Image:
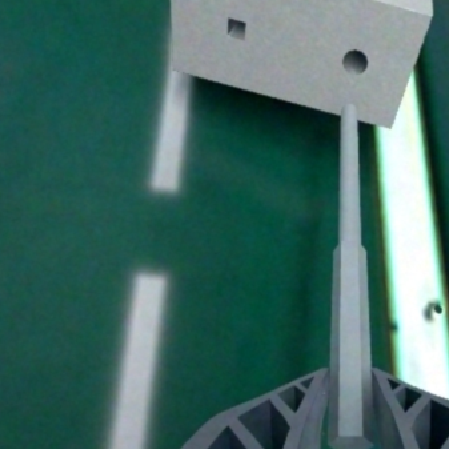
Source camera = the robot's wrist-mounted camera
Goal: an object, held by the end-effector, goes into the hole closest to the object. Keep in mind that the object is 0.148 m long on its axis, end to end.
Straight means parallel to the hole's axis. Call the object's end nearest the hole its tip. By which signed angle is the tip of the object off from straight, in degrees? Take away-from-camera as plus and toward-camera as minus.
+2°
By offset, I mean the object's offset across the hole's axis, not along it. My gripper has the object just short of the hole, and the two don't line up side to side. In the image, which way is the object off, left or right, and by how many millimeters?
Right, 1.9 mm
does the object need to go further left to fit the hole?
yes
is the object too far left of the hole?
no
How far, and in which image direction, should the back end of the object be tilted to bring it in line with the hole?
6° to the left
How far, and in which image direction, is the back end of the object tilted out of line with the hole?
6° to the right
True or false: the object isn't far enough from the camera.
False
